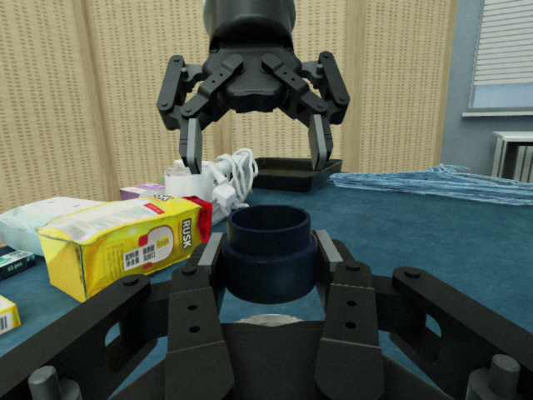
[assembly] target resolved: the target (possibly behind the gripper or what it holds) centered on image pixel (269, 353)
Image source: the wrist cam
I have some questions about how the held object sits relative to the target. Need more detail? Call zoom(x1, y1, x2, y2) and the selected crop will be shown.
zoom(90, 80, 410, 400)
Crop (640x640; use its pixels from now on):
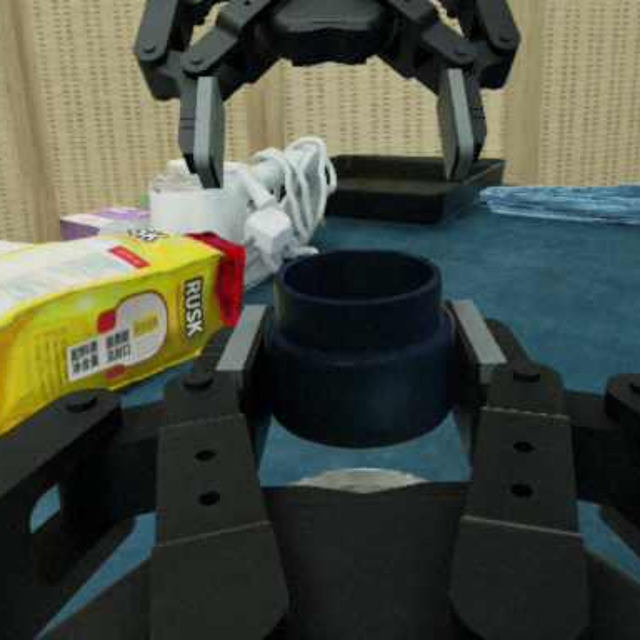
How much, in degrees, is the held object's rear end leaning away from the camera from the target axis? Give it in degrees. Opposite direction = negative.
-1
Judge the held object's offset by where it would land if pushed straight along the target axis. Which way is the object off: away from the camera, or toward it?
away
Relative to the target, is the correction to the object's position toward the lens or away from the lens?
Toward the lens
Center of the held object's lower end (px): x=361, y=400
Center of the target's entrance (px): x=359, y=546
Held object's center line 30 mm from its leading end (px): x=357, y=276
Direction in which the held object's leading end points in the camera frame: [0.03, 0.96, 0.28]
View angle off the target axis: 49°
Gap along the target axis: 21 mm
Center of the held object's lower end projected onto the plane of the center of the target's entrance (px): x=363, y=482
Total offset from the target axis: 21 mm
